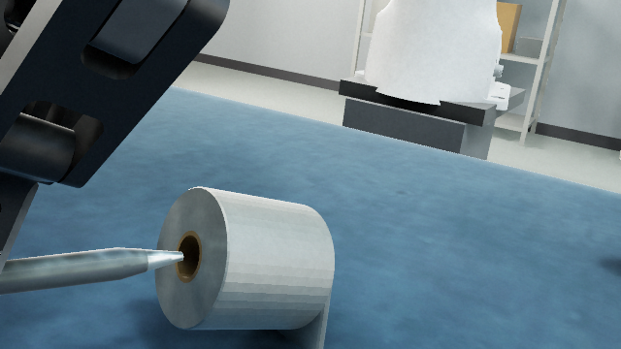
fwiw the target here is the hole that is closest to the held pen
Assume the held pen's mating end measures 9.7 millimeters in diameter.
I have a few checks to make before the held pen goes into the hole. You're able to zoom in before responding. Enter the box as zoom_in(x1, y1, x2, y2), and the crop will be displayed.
zoom_in(90, 190, 230, 330)
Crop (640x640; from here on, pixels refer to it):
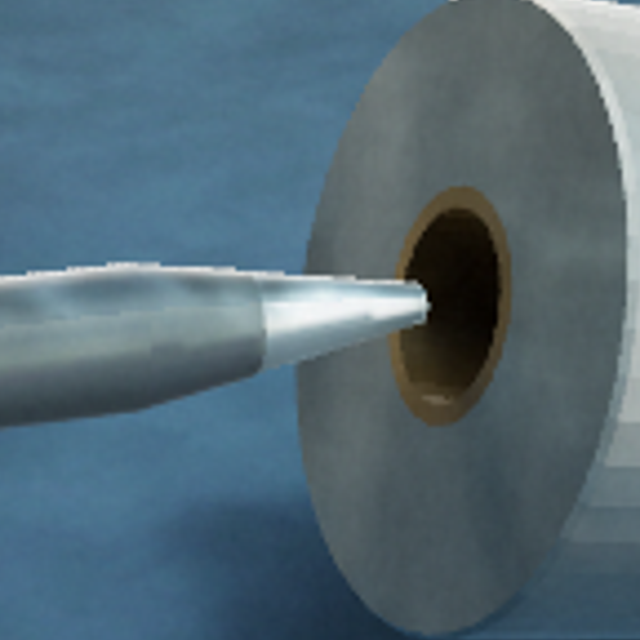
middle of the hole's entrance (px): [448, 304]
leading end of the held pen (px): [419, 303]
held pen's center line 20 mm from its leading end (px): [135, 337]
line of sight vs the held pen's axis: 67°
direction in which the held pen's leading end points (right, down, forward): [0.81, -0.03, 0.59]
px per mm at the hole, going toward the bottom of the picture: 14.2
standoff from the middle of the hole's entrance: 0.0024 m
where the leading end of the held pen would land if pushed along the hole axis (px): [449, 305]

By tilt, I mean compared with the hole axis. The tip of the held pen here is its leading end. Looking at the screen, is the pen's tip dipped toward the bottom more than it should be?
No

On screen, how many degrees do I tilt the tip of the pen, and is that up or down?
11°, down

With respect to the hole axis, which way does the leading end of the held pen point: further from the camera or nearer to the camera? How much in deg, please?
nearer, 6°

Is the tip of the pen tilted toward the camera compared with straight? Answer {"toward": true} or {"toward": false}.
{"toward": true}
